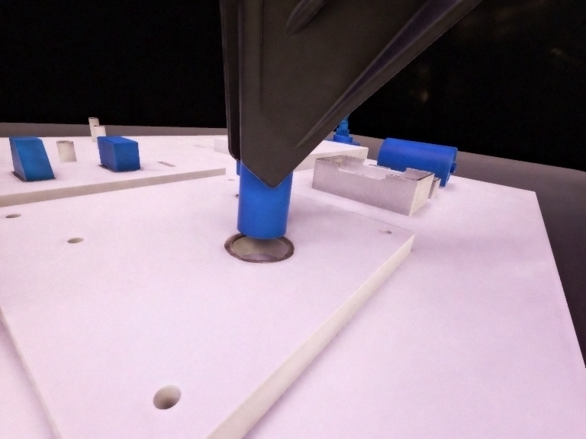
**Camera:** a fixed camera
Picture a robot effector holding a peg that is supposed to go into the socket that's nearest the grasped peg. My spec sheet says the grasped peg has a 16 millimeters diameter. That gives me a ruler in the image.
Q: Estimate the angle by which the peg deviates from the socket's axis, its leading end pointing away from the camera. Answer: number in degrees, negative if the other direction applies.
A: -3
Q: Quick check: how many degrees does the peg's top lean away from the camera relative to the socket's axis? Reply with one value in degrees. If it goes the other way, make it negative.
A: 3
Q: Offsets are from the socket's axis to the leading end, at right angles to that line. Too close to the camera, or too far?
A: Too far.
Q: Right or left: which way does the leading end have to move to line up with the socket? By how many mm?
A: 0.1 mm left
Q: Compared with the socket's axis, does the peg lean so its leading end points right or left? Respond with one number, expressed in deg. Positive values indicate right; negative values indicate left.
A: -2
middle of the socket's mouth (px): (260, 245)
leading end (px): (261, 230)
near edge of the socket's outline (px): (259, 260)
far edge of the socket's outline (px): (261, 233)
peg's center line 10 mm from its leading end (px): (264, 200)
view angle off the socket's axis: 63 degrees
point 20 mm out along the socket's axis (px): (264, 183)
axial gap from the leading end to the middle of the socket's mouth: 2.9 mm
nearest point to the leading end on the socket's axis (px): (260, 237)
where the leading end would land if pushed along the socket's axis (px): (261, 238)
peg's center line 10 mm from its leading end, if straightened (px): (263, 200)
